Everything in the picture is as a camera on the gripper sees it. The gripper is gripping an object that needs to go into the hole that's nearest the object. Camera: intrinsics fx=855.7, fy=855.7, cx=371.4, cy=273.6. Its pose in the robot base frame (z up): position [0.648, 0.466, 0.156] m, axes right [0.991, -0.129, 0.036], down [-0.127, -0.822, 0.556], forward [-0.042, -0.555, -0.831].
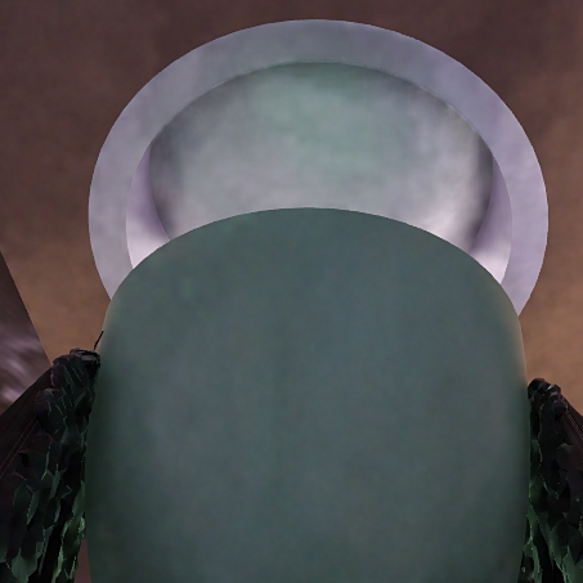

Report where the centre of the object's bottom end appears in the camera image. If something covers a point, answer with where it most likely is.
[314, 364]
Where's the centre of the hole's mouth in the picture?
[321, 245]
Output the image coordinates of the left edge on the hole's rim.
[126, 240]
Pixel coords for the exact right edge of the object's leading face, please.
[519, 369]
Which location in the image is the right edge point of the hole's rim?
[510, 251]
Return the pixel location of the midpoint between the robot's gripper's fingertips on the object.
[315, 398]
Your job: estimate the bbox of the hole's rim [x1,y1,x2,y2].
[126, 60, 511, 390]
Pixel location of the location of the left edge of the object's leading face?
[104, 359]
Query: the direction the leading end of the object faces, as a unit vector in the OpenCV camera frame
[-0.02, -0.70, 0.71]
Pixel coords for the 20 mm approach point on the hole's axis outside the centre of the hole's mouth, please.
[319, 315]
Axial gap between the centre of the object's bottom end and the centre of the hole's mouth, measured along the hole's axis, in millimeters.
27.1 mm
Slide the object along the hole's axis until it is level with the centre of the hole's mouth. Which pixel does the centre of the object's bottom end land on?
[317, 263]
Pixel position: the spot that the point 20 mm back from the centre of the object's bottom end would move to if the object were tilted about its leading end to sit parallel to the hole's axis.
[311, 465]
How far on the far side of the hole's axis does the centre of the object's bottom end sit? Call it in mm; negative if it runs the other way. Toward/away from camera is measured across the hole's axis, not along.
3.7
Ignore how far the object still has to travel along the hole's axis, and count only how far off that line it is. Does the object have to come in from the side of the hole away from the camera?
Yes
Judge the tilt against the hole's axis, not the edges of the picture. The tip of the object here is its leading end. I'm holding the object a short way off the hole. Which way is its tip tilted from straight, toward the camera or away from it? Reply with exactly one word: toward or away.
toward
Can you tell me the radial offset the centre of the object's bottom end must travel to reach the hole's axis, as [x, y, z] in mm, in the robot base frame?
[1.2, 3.5, 0.0]
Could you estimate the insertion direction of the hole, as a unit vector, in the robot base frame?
[0.00, 0.00, -1.00]
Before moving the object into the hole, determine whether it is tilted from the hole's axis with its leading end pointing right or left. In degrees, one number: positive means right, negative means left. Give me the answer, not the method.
0
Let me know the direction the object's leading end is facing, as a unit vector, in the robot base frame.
[0.04, 0.19, -0.98]
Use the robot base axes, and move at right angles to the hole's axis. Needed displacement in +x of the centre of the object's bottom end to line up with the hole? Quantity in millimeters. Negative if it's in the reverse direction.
1.2
